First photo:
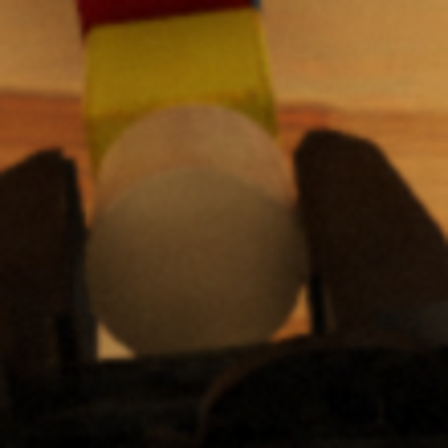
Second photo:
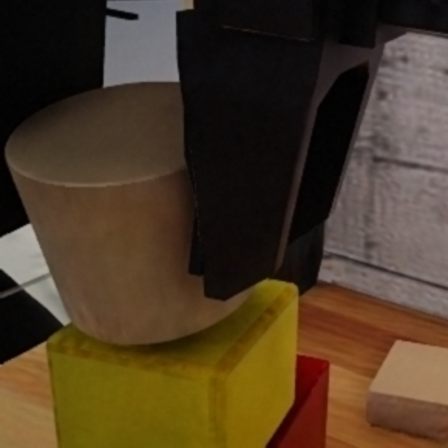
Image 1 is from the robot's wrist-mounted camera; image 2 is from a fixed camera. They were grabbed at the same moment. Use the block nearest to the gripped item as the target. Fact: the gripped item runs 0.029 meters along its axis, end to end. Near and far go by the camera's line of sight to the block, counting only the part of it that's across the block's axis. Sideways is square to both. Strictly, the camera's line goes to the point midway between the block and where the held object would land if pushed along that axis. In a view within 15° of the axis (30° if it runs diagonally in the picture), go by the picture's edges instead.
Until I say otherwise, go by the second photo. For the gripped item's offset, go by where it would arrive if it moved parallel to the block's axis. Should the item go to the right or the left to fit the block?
It should go to the right.
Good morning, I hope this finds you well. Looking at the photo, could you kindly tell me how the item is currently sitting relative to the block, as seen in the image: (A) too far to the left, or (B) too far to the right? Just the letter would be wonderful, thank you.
A
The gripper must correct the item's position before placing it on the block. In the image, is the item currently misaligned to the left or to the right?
To the left
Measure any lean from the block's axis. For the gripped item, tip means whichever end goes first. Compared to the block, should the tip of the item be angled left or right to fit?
Left.
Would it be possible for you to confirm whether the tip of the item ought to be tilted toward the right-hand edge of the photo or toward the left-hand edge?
It ought to be tilted toward the left-hand edge.
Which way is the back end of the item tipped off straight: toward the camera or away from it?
The back end is tipped toward the camera.
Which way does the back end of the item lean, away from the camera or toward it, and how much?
Toward the camera, 12 degrees.
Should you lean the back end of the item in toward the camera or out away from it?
away
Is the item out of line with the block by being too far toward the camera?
Yes
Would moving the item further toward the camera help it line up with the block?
No
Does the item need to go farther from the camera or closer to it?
Farther from the camera, by 1.9 mm.
